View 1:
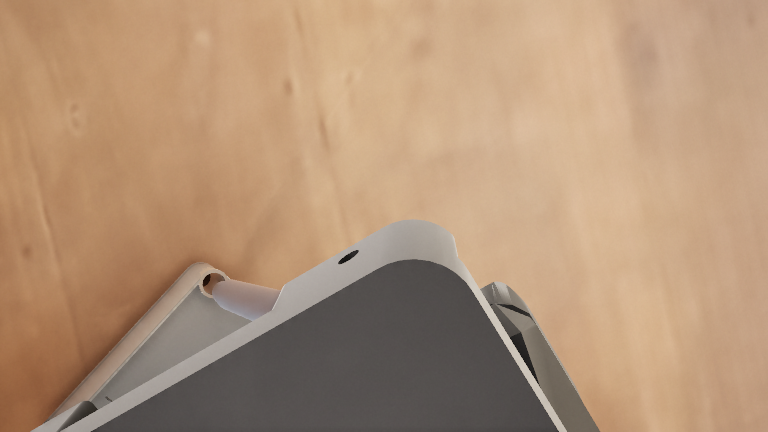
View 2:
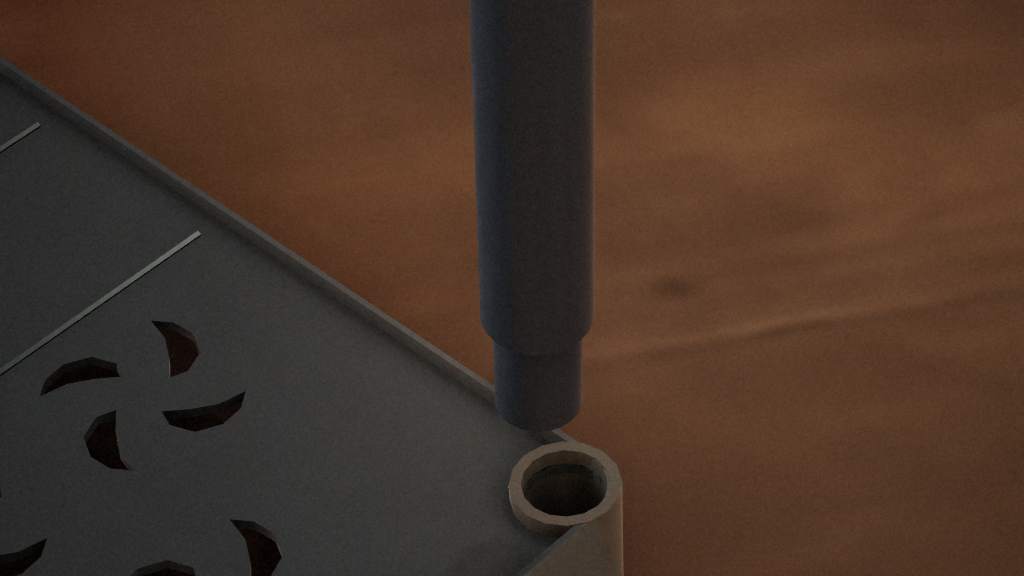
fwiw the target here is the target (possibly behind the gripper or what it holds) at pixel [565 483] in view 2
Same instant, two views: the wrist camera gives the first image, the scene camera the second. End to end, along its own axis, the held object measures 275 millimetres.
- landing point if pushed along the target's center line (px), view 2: (542, 493)
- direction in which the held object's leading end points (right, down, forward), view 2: [0.02, 0.69, 0.73]
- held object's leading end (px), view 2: (538, 398)
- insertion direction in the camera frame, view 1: [-0.38, 0.02, 0.92]
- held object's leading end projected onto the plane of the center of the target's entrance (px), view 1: (217, 289)
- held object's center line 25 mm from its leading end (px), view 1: (233, 295)
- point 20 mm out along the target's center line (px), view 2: (562, 389)
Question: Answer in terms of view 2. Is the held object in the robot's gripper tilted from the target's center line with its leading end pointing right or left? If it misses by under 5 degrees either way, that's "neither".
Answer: neither
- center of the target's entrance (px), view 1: (214, 283)
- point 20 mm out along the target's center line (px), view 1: (219, 286)
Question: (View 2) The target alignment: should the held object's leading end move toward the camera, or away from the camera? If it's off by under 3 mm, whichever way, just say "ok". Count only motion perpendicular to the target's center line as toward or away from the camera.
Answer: ok
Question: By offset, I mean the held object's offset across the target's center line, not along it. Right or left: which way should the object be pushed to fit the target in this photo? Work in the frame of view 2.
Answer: It should be pushed to the right.
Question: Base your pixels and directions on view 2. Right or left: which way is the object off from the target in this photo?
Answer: It's off to the left.
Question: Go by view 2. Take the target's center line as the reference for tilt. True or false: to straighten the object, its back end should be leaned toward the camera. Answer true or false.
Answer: false
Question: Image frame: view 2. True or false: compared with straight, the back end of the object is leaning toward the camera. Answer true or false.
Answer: true
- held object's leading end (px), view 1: (223, 292)
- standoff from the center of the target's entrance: 20.2 mm
